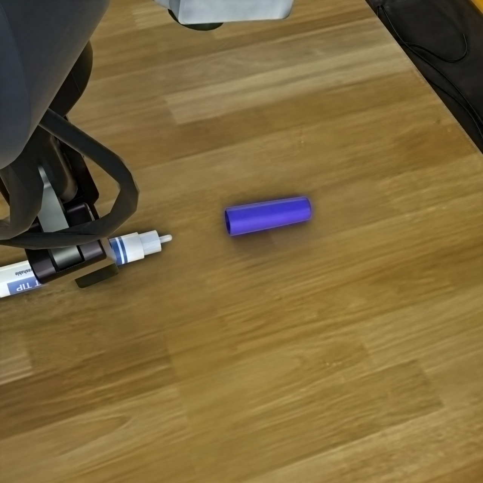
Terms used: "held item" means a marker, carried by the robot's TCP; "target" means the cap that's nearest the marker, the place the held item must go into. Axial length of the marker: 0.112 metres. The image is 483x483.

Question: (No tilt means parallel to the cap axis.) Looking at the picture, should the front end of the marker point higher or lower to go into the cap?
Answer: lower

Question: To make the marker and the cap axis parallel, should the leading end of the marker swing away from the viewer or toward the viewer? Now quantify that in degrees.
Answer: 6° toward

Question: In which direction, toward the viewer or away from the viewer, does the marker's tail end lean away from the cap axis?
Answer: Toward

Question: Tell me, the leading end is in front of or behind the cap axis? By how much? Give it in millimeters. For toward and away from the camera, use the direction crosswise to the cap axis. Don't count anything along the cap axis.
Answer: Can't tell exactly from this view: probably between 7 mm in front and 8 mm behind. A closer look or another angle would help.

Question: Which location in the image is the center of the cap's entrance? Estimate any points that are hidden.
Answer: (227, 222)

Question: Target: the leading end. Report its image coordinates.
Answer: (172, 236)

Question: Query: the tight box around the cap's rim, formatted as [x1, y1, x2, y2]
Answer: [224, 210, 230, 233]

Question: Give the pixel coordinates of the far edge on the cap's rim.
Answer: (225, 222)

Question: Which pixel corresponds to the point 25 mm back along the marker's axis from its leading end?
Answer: (125, 249)

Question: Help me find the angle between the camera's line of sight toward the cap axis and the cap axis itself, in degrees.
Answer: 81

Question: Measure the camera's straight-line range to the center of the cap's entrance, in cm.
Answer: 39.9 cm

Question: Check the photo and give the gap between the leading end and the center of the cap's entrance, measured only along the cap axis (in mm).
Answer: 30

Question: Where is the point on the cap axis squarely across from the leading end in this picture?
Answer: (171, 232)

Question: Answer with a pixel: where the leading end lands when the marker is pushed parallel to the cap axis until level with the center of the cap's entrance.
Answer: (228, 226)

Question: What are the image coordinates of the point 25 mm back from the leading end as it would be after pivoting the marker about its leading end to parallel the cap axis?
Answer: (124, 245)

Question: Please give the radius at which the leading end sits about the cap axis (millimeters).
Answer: 3
